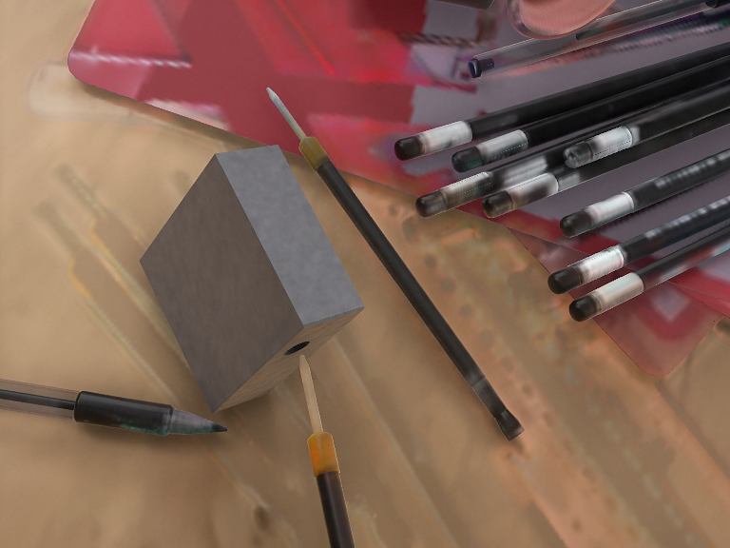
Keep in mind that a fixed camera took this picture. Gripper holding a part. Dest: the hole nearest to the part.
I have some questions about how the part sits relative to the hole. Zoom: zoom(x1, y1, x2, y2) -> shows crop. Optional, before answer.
zoom(240, 300, 390, 450)
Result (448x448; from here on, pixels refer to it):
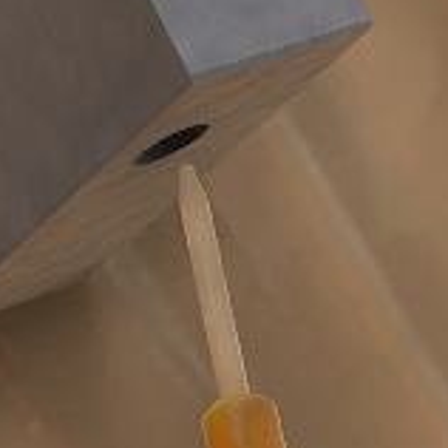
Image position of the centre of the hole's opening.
[171, 144]
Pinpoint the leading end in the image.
[185, 166]
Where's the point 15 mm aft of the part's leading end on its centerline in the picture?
[222, 339]
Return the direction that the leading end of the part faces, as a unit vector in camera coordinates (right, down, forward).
[-0.22, -0.89, 0.40]
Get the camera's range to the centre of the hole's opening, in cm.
23.5 cm
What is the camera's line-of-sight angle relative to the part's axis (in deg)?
70
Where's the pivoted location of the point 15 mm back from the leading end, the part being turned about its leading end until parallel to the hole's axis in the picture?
[268, 327]
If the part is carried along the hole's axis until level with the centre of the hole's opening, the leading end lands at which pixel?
[173, 142]
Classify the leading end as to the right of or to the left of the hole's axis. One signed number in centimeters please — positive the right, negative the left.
0.0
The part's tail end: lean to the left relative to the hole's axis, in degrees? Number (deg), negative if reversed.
14
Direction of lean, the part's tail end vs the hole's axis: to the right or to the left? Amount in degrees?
14 degrees left
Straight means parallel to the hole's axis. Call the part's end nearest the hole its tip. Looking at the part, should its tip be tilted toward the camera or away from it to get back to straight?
toward
